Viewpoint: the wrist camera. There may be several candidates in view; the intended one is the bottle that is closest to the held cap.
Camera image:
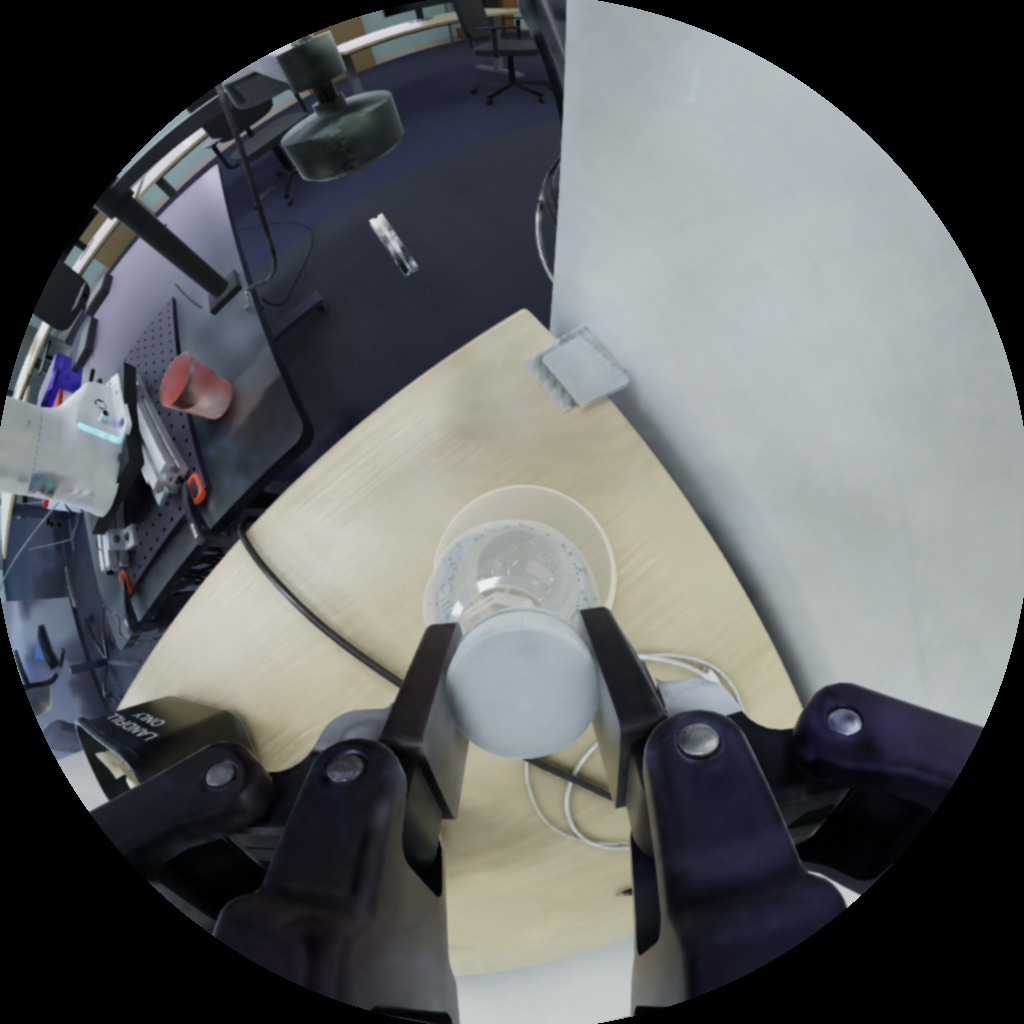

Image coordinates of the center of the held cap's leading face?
(522, 673)

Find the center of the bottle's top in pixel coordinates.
(502, 643)

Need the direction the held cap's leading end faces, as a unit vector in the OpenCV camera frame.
[0.04, 0.08, 1.00]

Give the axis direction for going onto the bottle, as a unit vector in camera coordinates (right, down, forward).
[0.05, 0.07, 1.00]

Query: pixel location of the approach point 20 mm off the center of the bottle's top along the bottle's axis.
(494, 674)

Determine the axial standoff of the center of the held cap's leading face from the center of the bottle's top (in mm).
13.6 mm

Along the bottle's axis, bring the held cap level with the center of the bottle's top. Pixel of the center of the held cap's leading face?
(523, 653)

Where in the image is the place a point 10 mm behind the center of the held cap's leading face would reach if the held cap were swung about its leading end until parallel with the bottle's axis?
(521, 693)

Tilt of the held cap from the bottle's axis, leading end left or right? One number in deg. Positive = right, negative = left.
0

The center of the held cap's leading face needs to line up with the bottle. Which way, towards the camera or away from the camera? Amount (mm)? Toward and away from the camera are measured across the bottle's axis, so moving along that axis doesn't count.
Towards, 1.6 mm

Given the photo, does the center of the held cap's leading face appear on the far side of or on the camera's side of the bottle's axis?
Far side

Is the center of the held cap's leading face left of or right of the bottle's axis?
Right

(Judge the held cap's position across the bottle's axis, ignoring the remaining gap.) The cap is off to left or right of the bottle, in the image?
Right

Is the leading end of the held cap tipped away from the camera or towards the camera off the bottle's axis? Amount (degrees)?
0°
